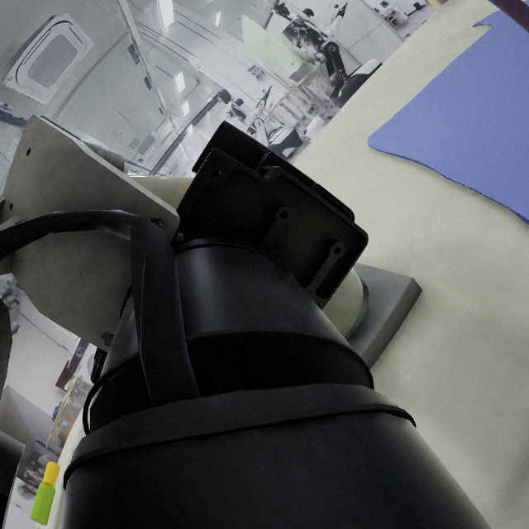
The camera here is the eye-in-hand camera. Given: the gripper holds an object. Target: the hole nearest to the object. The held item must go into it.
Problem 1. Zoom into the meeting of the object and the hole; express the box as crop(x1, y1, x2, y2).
crop(280, 260, 430, 410)
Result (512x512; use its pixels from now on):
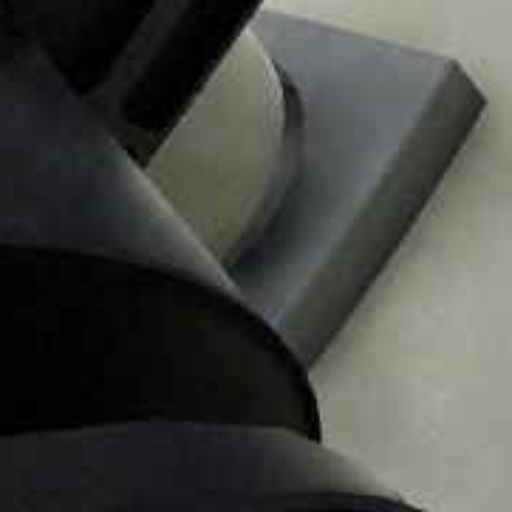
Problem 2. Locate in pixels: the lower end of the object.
[188, 169]
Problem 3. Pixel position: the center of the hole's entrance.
[183, 174]
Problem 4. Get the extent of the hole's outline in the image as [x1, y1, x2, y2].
[79, 54, 303, 305]
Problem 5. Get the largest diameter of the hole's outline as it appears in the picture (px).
290
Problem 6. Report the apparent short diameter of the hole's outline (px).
174
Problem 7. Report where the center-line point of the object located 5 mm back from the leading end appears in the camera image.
[171, 160]
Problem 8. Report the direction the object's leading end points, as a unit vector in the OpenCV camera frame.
[0.86, 0.46, 0.23]
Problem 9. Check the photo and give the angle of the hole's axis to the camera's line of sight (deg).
52.8
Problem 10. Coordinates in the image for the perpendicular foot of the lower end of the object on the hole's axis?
[157, 153]
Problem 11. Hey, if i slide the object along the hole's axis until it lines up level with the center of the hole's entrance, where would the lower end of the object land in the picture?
[214, 190]
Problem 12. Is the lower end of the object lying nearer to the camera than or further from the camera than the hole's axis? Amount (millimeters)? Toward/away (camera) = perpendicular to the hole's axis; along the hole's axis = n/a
13.3 mm nearer
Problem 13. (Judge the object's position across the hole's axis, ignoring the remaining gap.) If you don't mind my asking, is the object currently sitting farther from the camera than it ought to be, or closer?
closer
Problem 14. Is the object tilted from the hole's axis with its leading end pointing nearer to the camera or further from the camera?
Nearer
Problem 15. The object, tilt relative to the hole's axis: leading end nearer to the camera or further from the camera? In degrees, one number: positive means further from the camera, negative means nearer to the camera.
-5.5
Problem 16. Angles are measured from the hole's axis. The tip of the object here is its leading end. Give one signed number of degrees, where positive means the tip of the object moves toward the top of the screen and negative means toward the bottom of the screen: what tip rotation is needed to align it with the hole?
-8.8
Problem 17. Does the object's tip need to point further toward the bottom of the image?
Yes
